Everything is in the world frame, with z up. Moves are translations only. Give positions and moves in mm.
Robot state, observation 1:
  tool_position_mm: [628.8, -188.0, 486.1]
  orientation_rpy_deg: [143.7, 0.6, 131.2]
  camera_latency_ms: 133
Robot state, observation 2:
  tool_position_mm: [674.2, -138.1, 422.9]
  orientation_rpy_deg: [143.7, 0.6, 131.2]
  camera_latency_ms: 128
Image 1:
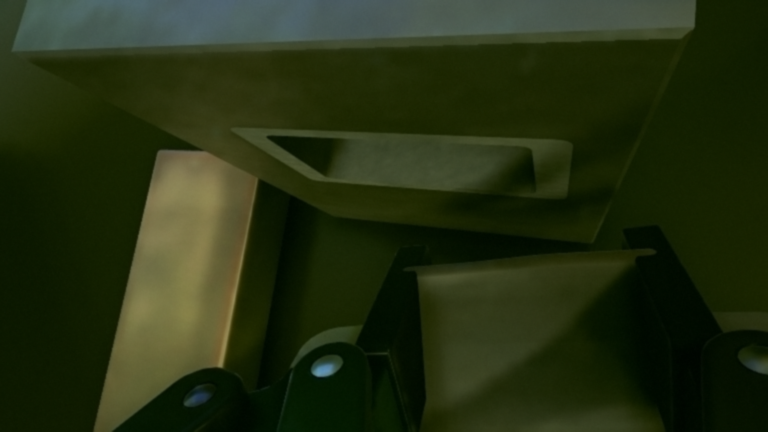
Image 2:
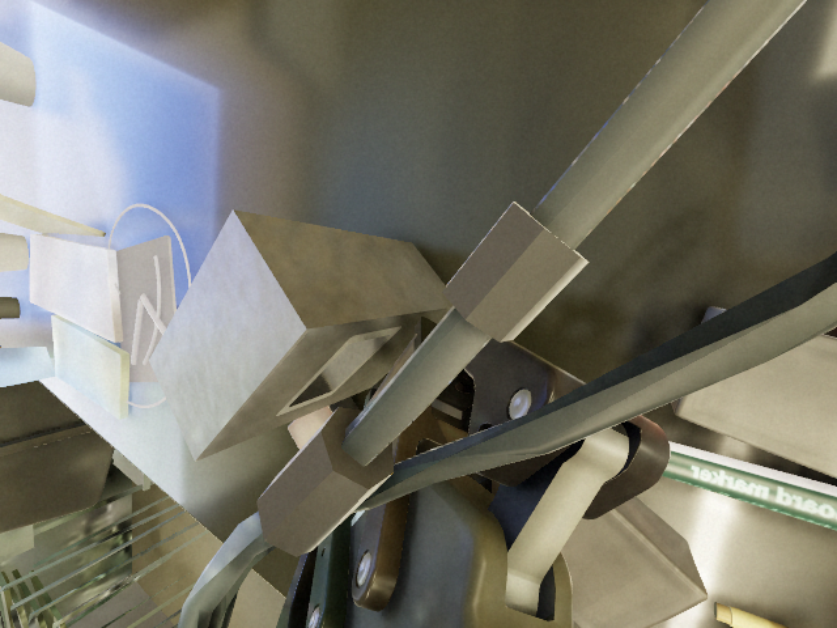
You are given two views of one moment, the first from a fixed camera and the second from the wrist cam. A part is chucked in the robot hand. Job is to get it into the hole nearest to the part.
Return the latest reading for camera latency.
128 ms
